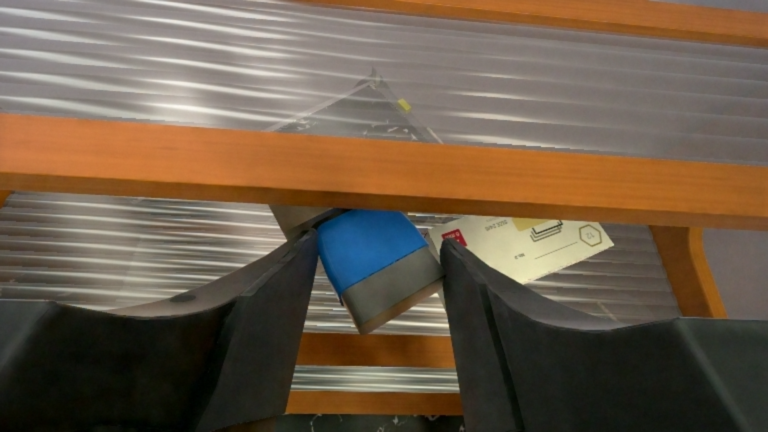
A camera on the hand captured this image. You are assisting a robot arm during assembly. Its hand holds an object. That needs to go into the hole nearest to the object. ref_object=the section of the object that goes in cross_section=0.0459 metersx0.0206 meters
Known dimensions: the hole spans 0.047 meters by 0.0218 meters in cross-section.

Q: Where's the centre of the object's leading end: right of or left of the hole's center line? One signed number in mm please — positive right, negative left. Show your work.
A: Leading end at (350, 219), hole at (354, 212)
Gap along the axis ≈ 1.8 mm
Pushed straight in, it lands at (348, 216)
Its miss has a component of 7.7 px left
Scale that way ≈ 1.98 px/mm
Offset = 7.7 / 1.98 = 3.9 mm
Final answer: -3.9
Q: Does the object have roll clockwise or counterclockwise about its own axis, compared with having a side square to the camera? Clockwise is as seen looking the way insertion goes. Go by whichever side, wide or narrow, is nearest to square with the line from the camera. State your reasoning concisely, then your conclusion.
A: Across its leading end, its midline runs from (316, 235) to (381, 204)
Square to the camera, that would run from (318, 239) to (380, 200)
So it's rolled about 12° clockwise
Final answer: clockwise
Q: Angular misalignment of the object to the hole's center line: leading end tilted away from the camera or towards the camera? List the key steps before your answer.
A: If it were straight, the object would be seen about 68° from end-on
It's seen about 59° from end-on
Its back end leans 68 - 59 = 9° towards the camera, so its leading end points away from the camera
Final answer: away
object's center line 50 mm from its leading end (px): (403, 303)
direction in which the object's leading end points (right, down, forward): [-0.51, -0.72, 0.48]
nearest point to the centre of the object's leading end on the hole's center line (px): (356, 215)
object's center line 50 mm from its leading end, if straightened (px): (404, 306)
